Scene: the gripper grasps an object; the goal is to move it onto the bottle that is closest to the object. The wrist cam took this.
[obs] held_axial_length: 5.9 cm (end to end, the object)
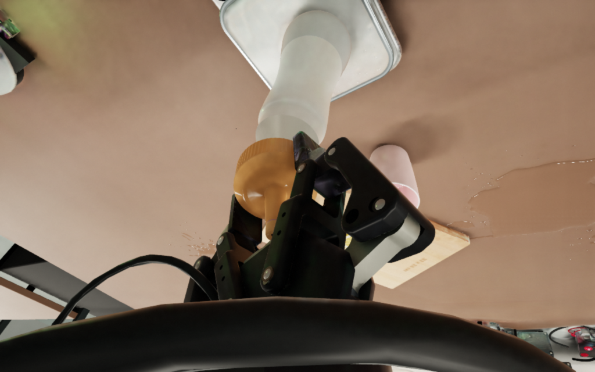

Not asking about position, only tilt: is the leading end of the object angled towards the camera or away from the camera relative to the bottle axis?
Away
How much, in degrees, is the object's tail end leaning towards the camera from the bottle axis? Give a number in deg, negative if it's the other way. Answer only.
16.3
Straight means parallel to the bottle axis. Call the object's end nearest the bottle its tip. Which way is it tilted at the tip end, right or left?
left
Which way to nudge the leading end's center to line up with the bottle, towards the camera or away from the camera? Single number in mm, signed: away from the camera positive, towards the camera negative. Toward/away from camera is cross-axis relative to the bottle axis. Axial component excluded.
-1
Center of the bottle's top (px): [290, 129]
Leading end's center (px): [276, 173]
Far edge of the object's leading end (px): [268, 204]
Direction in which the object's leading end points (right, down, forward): [-0.03, -0.57, 0.82]
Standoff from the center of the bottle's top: 45 mm
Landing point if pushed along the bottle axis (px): [290, 130]
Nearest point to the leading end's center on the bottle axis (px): [277, 172]
